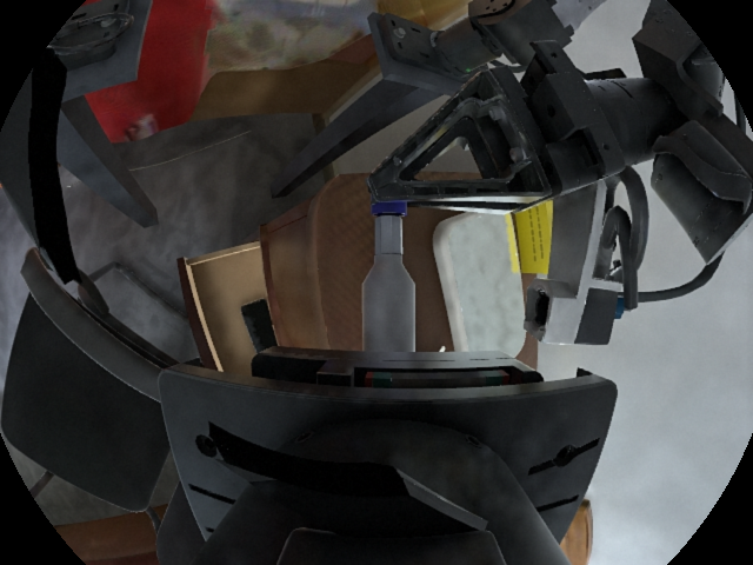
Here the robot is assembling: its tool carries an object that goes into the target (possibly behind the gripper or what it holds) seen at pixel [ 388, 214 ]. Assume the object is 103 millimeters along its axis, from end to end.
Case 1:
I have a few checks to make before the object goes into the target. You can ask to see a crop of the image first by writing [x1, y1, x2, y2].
[320, 160, 470, 310]
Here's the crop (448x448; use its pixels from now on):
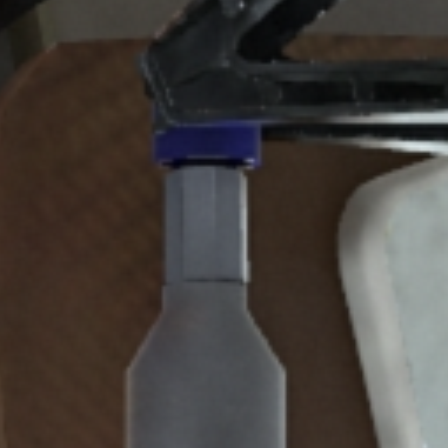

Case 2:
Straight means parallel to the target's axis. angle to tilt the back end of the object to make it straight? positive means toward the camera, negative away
-8°

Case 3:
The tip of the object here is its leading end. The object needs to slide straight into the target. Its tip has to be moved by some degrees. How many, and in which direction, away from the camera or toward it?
8 degrees, toward the camera.

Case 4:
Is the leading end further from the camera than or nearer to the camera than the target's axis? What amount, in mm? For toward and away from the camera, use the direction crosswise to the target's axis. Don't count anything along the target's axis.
Hard to tell from this view: somewhere between 12.0 mm nearer and 8.0 mm further. A closer look or another angle would help.

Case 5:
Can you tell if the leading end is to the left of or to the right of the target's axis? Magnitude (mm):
0.2 mm left
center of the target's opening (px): (206, 163)
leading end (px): (205, 176)
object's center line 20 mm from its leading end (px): (207, 294)
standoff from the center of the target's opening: 2.0 mm
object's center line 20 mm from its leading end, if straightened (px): (205, 295)
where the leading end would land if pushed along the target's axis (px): (205, 164)
